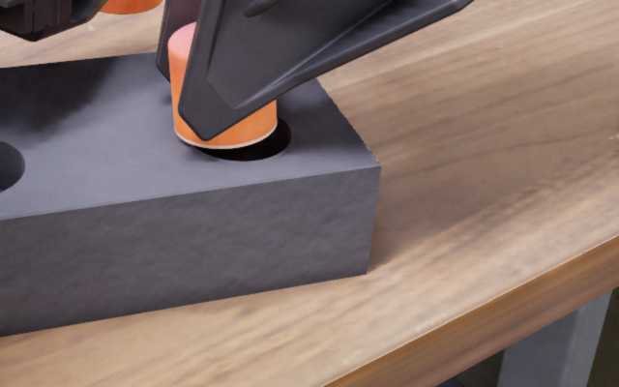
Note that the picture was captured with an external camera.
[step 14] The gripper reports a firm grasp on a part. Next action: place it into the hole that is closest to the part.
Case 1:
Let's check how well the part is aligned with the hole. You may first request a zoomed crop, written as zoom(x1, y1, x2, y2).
zoom(120, 10, 330, 220)
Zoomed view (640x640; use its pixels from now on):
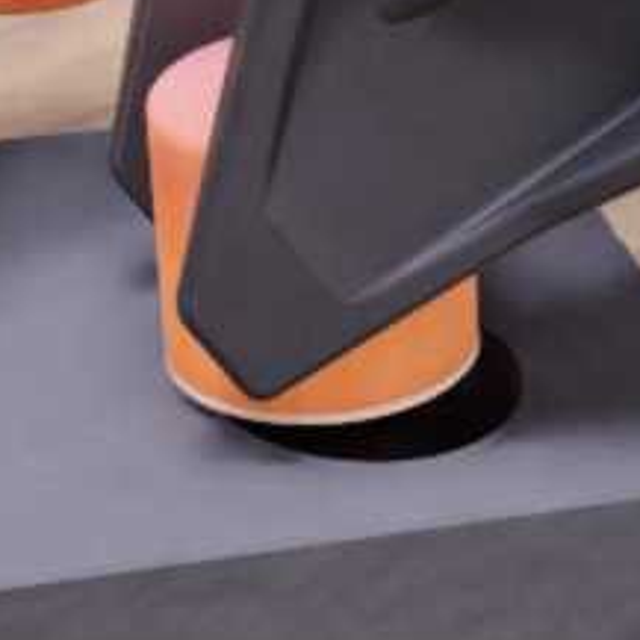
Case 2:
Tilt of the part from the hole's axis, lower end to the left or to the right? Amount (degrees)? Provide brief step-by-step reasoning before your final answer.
Lower end at (322, 349)
10 mm back along its center line: (315, 247)
If it were straight, that would be at (328, 250)
The difference has a component of 12.8 px to the left
At about 11.66 px/mm, that's 12.8 / 11.66 = 1.1 mm
Its upper end leans asin(1.1 / 10) = 6° that way, so its lower end points to the right
=> 6 deg right
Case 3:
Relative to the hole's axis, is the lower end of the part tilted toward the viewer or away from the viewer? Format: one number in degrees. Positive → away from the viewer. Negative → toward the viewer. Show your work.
If it were straight, the part would be seen about 59° from end-on
It's seen about 62° from end-on
Its upper end leans 62 - 59 = 3° away from the viewer, so its lower end points toward the viewer
=> -3
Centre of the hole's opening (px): (361, 373)
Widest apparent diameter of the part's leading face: 312 px
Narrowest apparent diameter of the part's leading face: 147 px
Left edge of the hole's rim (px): (199, 362)
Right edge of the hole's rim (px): (523, 383)
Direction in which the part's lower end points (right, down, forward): [0.03, 0.85, 0.52]
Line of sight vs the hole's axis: 58 deg
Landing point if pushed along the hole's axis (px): (321, 368)
